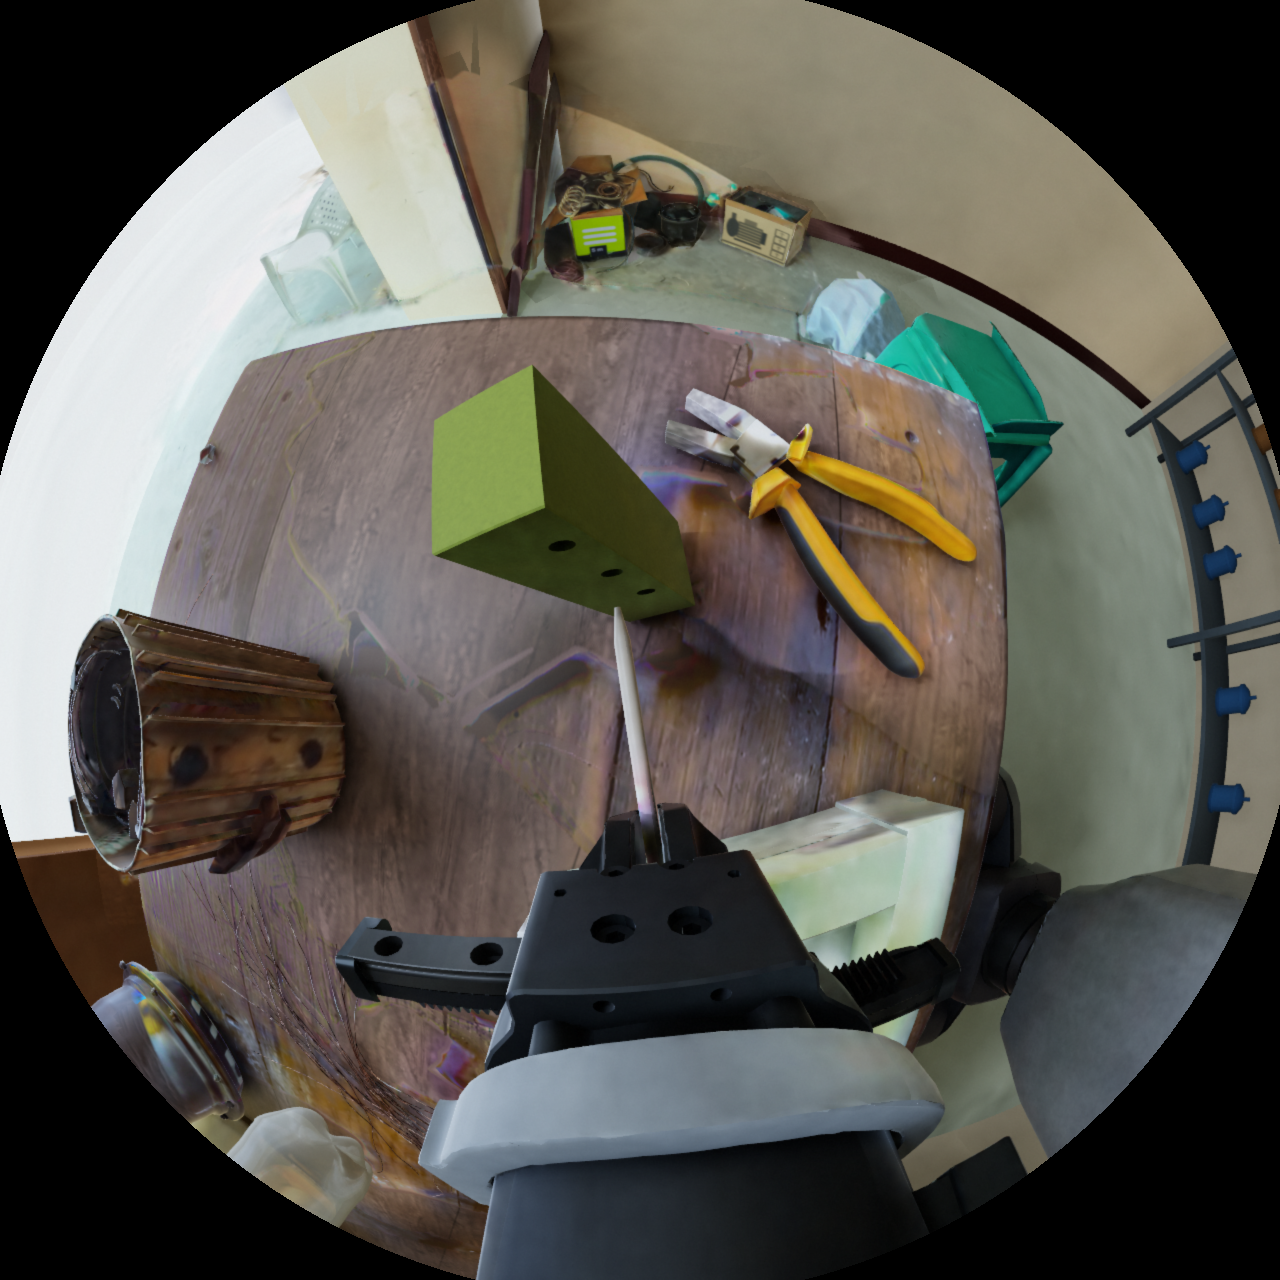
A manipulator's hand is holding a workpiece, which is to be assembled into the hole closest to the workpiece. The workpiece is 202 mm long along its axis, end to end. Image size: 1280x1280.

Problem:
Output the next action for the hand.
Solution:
Tilt the workpiece's rear end 4 deg away from the camera, pivoting on its leading end. Shift the workpiece 2 mm toward the camera. Then push it straight in.
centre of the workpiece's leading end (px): (617,607)
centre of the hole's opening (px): (612,573)
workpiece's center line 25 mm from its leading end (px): (628,680)
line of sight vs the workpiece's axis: 71 deg
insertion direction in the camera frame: [-0.17, -0.97, 0.17]
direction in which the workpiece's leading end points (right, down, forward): [-0.16, -0.96, 0.24]
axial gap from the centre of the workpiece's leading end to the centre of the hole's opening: 12 mm
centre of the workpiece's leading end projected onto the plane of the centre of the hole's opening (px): (611,574)
